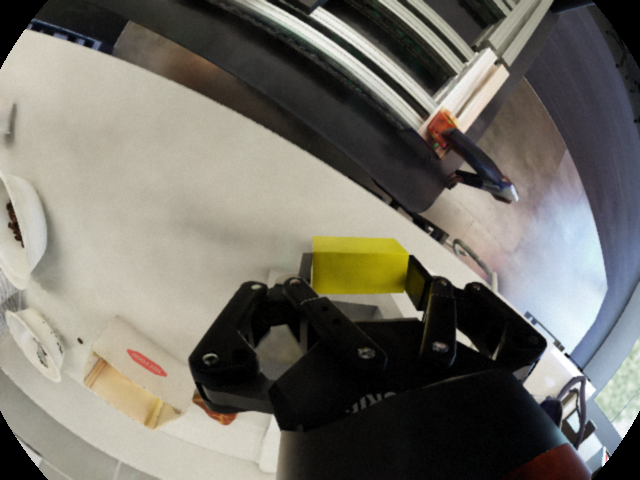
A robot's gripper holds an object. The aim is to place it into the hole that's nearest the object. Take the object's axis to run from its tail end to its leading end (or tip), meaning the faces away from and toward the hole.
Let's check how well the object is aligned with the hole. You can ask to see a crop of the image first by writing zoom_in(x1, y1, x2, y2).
zoom_in(240, 200, 430, 390)
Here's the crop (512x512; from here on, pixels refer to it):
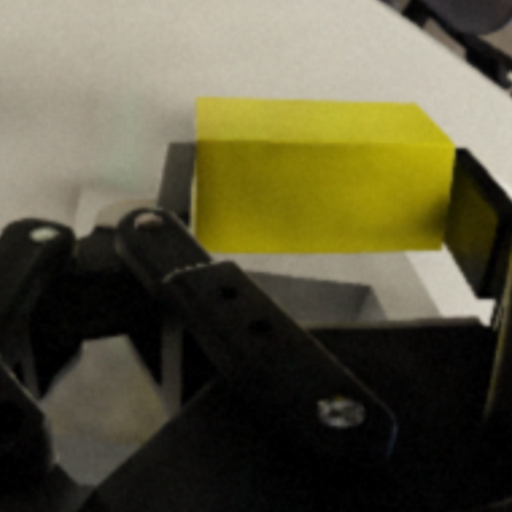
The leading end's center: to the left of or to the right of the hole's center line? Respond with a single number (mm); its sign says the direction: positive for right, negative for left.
0
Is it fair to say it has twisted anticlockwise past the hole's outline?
No
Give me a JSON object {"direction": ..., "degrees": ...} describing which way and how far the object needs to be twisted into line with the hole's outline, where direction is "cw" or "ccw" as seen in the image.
{"direction": "ccw", "degrees": 4}
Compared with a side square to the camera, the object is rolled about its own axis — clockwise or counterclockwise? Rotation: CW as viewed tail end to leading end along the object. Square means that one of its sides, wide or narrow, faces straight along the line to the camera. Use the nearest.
counterclockwise
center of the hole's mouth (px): (284, 305)
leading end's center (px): (313, 225)
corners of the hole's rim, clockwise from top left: (170, 259), (372, 285), (403, 349), (174, 328)
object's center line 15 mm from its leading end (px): (318, 172)
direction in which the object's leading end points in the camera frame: [-0.04, 0.94, 0.33]
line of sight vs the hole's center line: 56°
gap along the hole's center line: 26 mm
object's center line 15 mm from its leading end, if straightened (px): (330, 174)
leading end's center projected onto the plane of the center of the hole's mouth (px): (285, 305)
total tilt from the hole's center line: 11°
